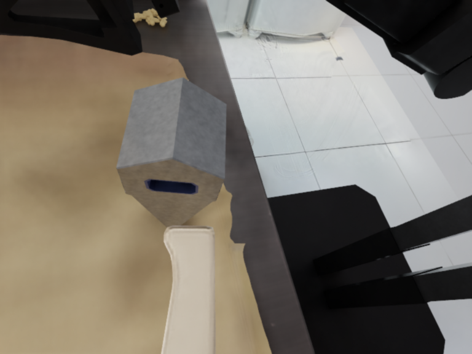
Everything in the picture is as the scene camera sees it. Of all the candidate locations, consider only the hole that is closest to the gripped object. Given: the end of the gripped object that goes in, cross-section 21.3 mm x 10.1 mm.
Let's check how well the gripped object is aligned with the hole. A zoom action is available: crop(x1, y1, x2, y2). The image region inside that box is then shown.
crop(20, 64, 310, 354)
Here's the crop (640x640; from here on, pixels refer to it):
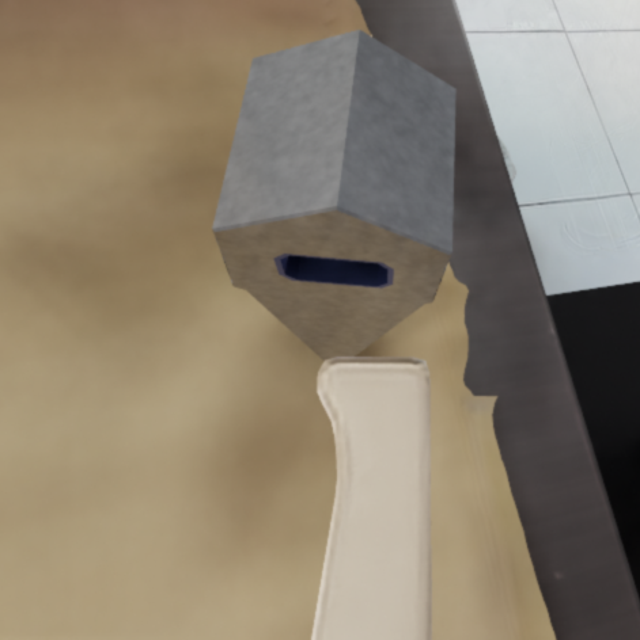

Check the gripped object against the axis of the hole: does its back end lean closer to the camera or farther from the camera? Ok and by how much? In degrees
Closer, 1°

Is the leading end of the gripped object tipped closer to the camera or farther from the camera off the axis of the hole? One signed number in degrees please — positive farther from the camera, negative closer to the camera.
+1

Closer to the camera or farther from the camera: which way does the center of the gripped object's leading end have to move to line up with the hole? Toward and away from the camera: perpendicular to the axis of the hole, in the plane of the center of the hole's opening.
Farther

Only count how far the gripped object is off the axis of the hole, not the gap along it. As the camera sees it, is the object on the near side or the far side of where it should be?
the near side

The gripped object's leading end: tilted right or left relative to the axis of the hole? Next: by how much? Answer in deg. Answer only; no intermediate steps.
Left, 1°

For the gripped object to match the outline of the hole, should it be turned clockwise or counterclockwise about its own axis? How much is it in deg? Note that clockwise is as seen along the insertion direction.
Clockwise, 5°
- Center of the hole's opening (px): [336, 271]
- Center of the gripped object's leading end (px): [377, 361]
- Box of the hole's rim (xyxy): [280, 256, 387, 286]
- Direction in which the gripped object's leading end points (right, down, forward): [-0.03, -0.88, 0.48]
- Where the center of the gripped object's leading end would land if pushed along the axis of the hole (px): [386, 251]
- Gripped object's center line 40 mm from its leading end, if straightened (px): [358, 600]
